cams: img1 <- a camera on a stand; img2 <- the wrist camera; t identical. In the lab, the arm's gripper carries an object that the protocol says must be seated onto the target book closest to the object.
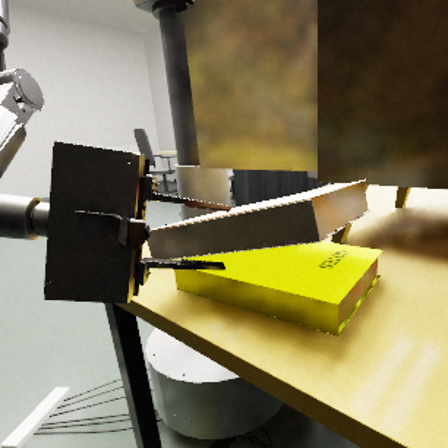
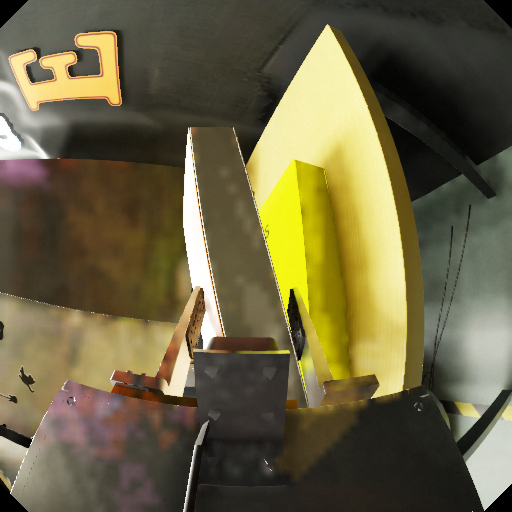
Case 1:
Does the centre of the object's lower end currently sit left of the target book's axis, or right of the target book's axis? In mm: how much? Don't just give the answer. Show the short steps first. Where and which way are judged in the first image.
Leading end at (263, 235), target book at (279, 256)
Gap along the axis ≈ 38.2 mm
Pushed straight on, it lands at (265, 263)
Its miss has a component of 14.9 px left
Scale that way ≈ 0.73 px/mm
Offset = 14.9 / 0.73 = 20.4 mm
Answer: Left, 20.4 mm
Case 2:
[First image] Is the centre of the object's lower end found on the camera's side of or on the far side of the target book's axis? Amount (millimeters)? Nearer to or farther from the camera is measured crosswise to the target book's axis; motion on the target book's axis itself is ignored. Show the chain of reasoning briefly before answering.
The first image: leading end at (263, 235), target book at (279, 256)
The second image: leading end at (240, 284), target book at (266, 289)
Let g be the gap along the axis, d the offset away from the first image's camera, and s the offset to the right in the first image
s ≈ -20.3 mm
In the first image it looks 27.6 mm out along the axis: 0.93 g + 0.35 d + 0.01 s = 27.6
In the second image it looks -2.6 mm across the axis (down is positive): 0.73 d - 0.68 s = -2.6
Solving: g = 38.4 mm, d = -22.5 mm
Answer: Camera's side, 22.5 mm
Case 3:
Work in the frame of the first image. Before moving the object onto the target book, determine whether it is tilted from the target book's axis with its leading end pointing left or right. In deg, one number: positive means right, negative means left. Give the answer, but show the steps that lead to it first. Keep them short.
Leading end at (263, 235)
30 mm back along its center line: (258, 213)
If it were straight, that would be at (262, 213)
The difference has a component of 4.3 px left
At about 0.79 px/mm, that's 4.3 / 0.79 = 5.4 mm
Its rear end leans asin(5.4 / 30) = 10° that way, so its leading end points right
Answer: 10
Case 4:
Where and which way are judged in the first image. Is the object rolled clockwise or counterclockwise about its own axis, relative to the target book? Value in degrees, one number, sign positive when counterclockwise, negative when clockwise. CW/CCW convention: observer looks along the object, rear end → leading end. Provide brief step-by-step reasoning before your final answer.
Across its leading end, its midline runs from (199, 245) to (351, 223)
Matched to the target book, that would run from (199, 244) to (351, 223)
So it's rolled about 0°
Answer: 0
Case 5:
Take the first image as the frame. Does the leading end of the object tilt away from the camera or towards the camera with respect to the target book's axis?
Towards
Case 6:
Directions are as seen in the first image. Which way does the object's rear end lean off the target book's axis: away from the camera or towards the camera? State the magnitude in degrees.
Away, 9 degrees
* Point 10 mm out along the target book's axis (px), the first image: (279, 249)
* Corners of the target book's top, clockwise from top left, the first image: (172, 263), (246, 230), (382, 250), (338, 302)
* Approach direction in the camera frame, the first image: [0.04, 0.95, 0.32]
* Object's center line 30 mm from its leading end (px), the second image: (210, 289)
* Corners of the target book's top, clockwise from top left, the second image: (293, 158), (308, 415), (245, 384), (246, 229)
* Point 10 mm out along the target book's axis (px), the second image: (258, 288)
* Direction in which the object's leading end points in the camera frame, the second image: [0.93, -0.12, 0.34]
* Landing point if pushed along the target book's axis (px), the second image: (277, 287)
